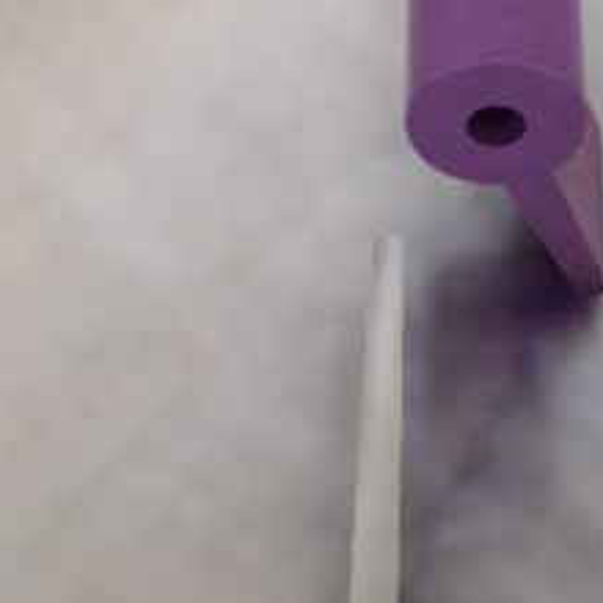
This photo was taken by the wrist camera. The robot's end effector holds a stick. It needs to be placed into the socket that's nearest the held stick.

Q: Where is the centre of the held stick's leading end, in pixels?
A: [387, 238]
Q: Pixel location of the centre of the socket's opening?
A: [496, 126]
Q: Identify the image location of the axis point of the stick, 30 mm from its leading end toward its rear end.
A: [379, 472]
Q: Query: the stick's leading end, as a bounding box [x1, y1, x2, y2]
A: [372, 230, 403, 247]
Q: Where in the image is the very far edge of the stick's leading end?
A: [388, 247]
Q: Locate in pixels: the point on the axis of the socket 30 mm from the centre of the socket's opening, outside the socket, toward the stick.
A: [498, 334]
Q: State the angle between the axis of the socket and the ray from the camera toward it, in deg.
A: 48°
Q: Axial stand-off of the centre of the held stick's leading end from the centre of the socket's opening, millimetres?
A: 12 mm
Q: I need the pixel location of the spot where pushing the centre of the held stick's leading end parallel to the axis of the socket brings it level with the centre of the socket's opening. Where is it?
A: [390, 156]
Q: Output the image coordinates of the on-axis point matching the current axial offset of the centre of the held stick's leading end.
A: [497, 209]
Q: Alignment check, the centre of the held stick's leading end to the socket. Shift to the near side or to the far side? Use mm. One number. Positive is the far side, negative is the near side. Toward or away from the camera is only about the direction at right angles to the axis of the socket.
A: -6
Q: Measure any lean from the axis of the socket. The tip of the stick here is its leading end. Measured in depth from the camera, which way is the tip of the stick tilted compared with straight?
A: Toward the camera
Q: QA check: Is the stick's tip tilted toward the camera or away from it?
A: The tip is tilted 5° toward the camera.
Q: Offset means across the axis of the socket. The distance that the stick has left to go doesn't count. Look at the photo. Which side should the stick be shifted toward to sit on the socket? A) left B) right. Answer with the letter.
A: B
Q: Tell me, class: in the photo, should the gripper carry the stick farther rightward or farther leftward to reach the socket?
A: It should carry it farther rightward.
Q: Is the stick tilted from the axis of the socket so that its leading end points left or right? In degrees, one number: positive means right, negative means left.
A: 1
